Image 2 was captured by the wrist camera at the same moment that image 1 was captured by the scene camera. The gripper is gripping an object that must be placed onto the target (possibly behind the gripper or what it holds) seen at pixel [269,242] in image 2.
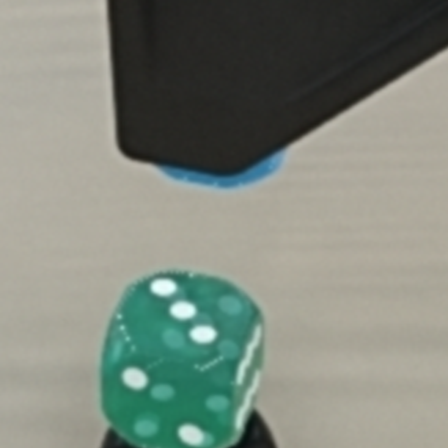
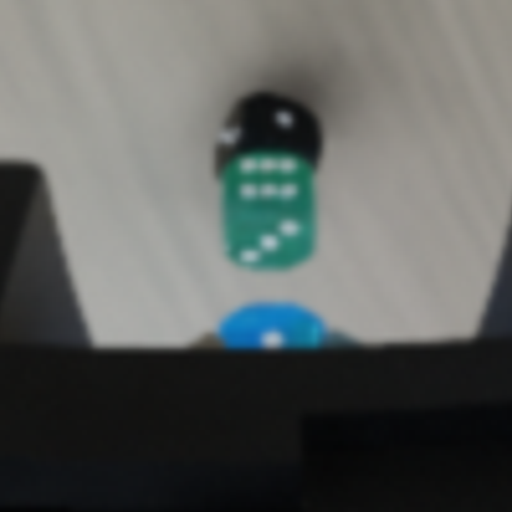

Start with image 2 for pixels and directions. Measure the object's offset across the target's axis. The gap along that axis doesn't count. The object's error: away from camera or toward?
Toward the camera.
